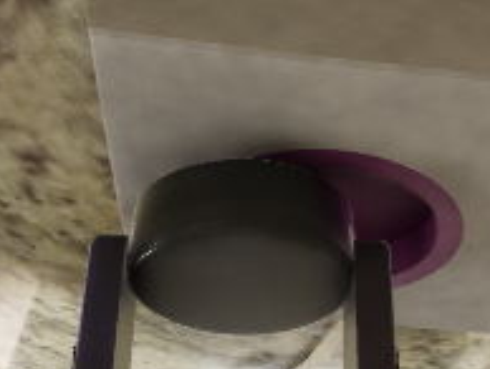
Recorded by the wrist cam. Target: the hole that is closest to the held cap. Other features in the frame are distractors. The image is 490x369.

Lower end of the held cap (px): (243, 222)
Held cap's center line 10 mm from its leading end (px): (241, 269)
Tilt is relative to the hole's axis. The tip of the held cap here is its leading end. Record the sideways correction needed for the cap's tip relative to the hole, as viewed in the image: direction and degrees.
Right, 8°
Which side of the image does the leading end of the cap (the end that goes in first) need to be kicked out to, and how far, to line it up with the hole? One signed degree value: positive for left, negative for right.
-8°
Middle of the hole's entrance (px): (329, 231)
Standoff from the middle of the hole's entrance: 4 mm
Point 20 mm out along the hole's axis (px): (317, 323)
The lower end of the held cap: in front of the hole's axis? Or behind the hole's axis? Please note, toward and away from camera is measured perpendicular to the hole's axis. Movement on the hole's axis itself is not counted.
In front
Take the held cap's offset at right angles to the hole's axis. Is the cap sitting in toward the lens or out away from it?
in
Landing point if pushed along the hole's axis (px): (247, 203)
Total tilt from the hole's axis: 8°
